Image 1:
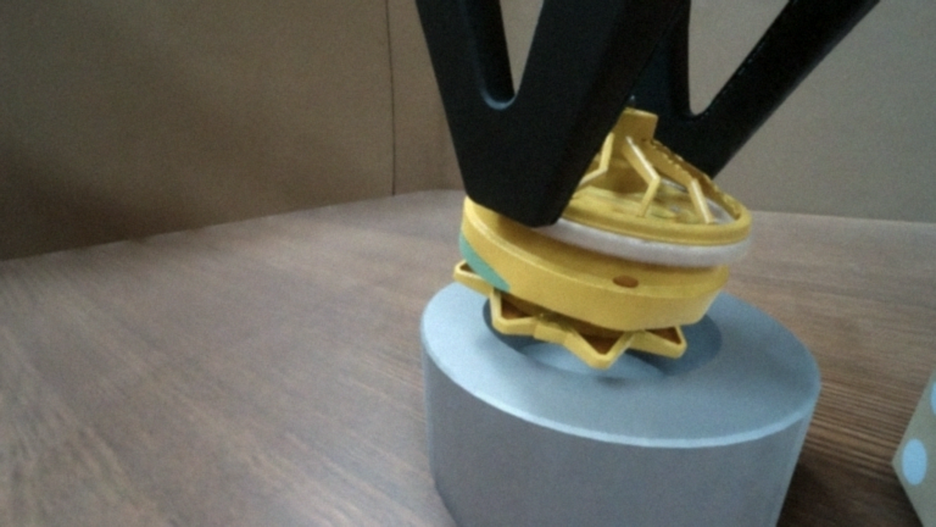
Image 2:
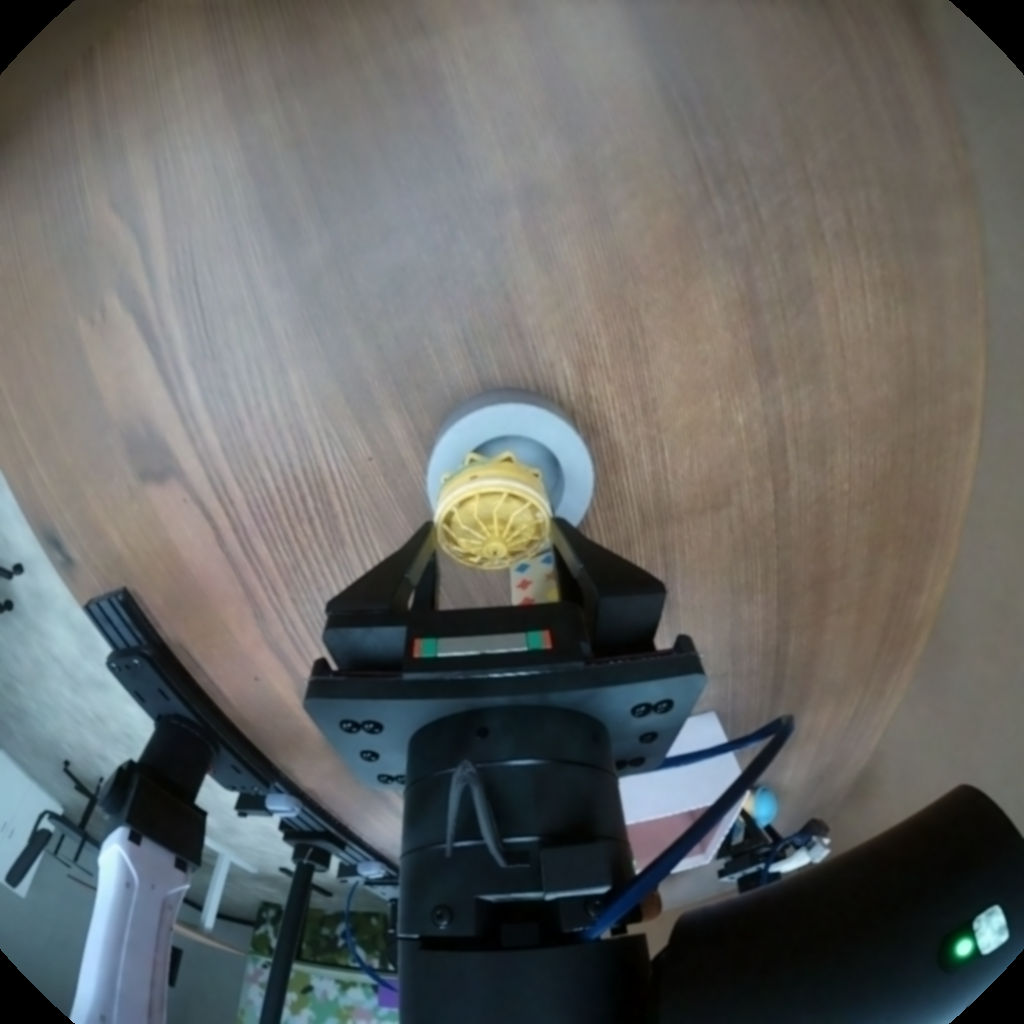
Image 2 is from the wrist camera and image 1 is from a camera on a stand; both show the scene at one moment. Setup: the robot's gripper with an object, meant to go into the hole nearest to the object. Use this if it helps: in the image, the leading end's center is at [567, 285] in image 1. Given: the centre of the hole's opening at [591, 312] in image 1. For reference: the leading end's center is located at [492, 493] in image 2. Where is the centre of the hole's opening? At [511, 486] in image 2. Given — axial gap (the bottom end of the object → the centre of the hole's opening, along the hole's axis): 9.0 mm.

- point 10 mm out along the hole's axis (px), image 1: [595, 272]
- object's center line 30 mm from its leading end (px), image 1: [614, 145]
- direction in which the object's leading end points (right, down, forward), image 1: [-0.15, 0.86, 0.49]
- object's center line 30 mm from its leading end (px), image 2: [494, 540]
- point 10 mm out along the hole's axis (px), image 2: [512, 495]
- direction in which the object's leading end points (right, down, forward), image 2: [-0.07, -0.67, 0.74]
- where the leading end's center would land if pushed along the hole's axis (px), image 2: [491, 485]
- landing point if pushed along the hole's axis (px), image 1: [564, 322]
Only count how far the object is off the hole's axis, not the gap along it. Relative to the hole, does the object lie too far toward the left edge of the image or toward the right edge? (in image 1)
It lies too far toward the left edge.
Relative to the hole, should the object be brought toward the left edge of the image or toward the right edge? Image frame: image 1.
It should be brought toward the right edge.
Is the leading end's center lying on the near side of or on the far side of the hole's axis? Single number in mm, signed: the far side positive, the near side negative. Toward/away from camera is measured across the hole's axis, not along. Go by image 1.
-7.2
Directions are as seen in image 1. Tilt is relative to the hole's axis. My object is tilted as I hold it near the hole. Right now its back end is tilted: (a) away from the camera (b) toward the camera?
b
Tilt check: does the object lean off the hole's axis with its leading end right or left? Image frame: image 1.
left
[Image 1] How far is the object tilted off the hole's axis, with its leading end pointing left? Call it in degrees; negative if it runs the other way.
+12.8
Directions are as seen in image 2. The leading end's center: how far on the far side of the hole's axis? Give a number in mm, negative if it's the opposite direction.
-1.2
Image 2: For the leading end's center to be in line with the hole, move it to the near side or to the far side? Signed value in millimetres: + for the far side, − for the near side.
+1.2
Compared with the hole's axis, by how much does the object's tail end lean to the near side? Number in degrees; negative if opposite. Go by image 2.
-15.0
